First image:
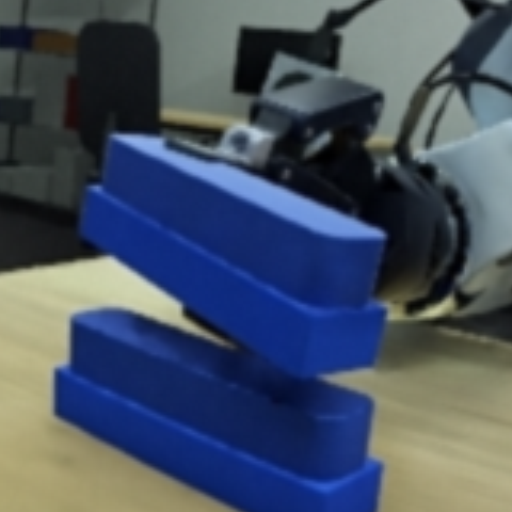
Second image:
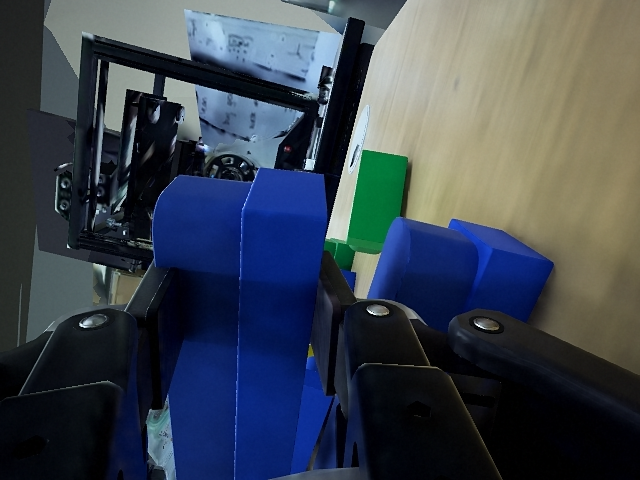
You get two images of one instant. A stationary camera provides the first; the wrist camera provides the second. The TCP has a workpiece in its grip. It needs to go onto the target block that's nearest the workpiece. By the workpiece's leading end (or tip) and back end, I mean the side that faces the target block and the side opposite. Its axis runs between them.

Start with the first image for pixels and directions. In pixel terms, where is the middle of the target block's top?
(206, 354)
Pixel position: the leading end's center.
(207, 293)
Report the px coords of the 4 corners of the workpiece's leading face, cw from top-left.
(78, 234), (147, 234), (375, 367), (298, 380)
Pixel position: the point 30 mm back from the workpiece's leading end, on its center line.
(224, 206)
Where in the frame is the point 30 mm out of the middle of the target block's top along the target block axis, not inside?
(213, 266)
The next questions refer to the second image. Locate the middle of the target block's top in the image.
(350, 383)
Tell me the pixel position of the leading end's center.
(301, 368)
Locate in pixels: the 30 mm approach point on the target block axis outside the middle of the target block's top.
(267, 368)
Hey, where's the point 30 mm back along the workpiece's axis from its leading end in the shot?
(210, 362)
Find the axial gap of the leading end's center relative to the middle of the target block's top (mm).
19.2 mm
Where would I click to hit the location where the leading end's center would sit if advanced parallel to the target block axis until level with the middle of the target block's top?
(355, 379)
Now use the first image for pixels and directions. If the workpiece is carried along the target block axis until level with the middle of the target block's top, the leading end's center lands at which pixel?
(203, 348)
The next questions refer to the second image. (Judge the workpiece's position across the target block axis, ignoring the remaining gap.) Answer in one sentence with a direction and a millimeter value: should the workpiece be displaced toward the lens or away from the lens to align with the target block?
It should be displaced 6.4 mm away from the lens.
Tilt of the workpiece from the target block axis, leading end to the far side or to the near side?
Near side
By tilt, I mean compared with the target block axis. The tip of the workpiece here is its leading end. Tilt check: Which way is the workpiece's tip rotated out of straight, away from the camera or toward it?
The tip is rotated 4° toward the camera.
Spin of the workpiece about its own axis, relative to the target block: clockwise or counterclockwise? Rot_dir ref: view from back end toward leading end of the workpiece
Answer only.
Clockwise
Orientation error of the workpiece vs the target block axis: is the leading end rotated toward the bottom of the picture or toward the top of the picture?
Up
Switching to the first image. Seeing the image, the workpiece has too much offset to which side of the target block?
The left
